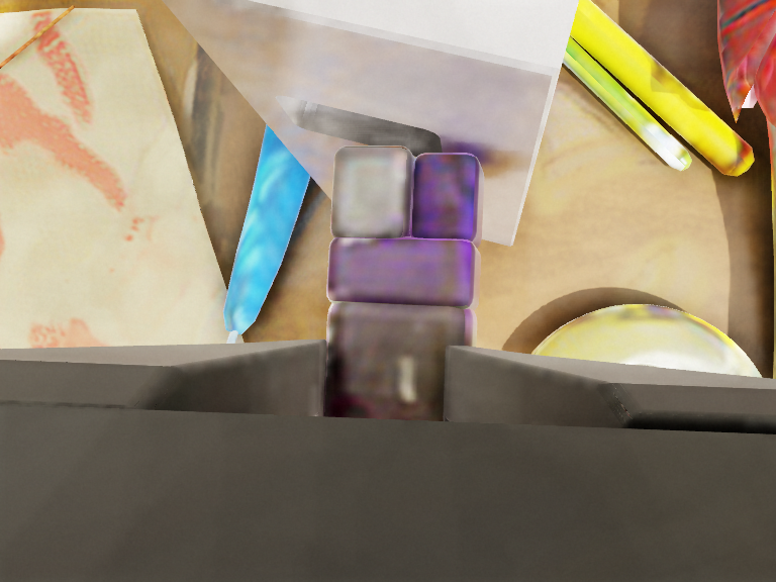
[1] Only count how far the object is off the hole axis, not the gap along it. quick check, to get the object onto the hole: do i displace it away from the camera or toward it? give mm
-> away from the camera, 0.9 mm
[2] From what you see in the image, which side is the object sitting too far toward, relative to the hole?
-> The right
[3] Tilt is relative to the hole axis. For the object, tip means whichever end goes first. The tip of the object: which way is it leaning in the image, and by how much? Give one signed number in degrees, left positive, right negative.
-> 13°
